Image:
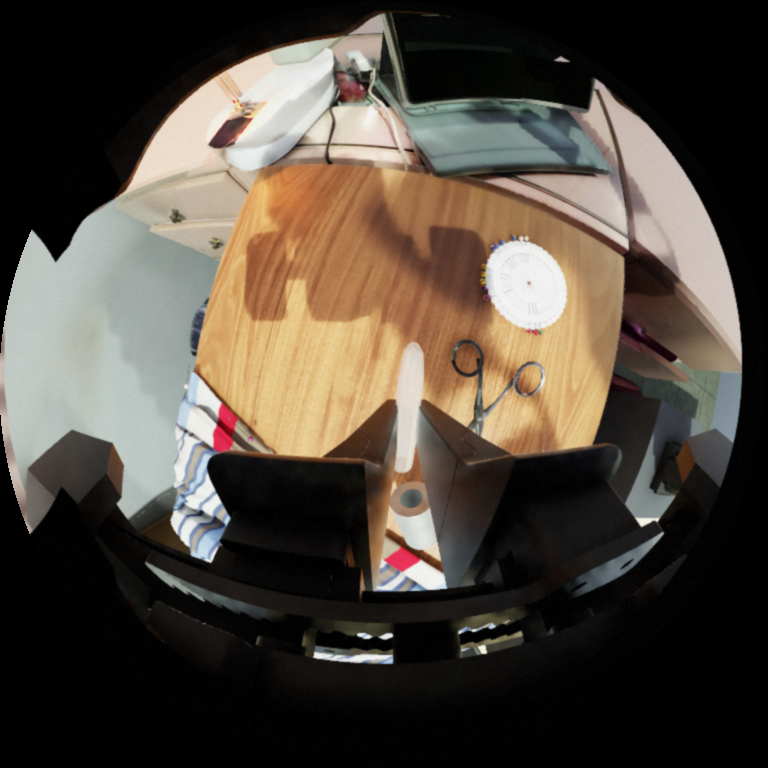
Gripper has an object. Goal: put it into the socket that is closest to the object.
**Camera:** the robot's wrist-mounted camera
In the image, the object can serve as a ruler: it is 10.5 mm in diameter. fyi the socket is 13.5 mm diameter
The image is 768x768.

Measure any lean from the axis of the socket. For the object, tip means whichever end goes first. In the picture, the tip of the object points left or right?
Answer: left

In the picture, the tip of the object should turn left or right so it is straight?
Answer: right

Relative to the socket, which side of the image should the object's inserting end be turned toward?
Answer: Right

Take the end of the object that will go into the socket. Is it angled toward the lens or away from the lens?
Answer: Away from the lens

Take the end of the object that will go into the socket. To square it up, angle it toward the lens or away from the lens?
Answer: Toward the lens
